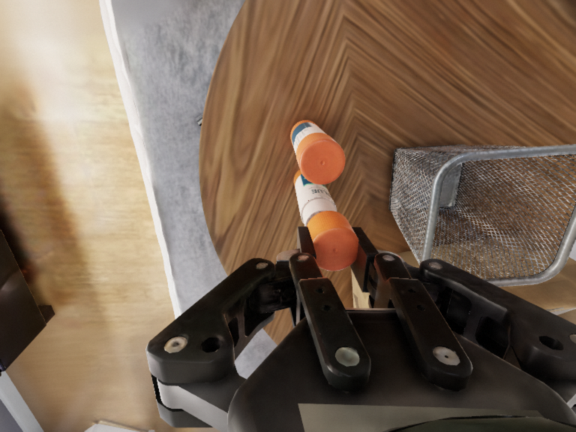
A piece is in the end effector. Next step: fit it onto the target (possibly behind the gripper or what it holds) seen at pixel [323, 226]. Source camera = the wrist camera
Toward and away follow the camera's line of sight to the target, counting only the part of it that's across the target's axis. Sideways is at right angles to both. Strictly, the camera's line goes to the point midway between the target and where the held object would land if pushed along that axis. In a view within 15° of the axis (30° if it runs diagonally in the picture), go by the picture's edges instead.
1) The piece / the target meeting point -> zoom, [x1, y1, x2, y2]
[280, 190, 380, 290]
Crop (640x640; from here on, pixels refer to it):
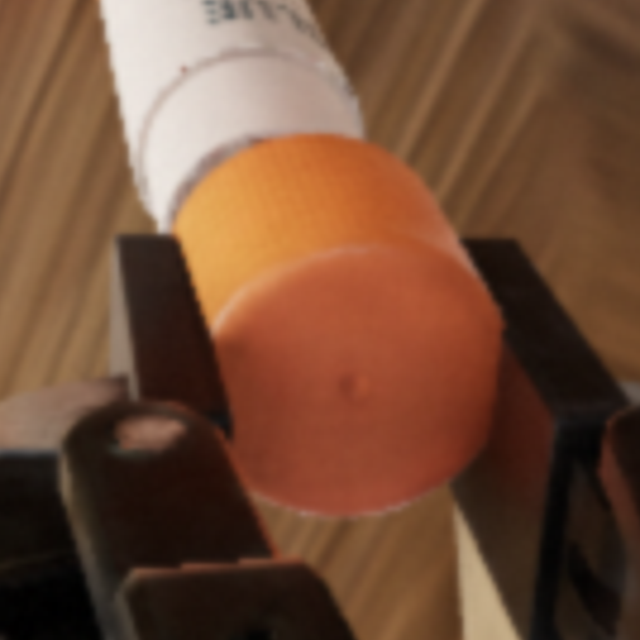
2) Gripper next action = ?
Swing the piece's tail end 3° further from the camera, pivoting on its leading end. Shift the piece 1.7 mm to the left and 2.4 mm further from the camera. Then push it straight on.
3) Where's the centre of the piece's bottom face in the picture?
(305, 264)
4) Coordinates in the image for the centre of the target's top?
(276, 232)
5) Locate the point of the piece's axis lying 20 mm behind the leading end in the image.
(344, 362)
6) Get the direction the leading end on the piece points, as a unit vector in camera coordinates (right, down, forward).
[-0.03, -0.37, 0.93]
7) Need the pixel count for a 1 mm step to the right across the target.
9.6
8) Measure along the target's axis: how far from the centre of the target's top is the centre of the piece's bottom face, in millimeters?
12.6 mm
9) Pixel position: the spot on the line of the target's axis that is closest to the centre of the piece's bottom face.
(296, 290)
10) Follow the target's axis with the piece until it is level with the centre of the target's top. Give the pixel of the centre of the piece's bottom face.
(284, 207)
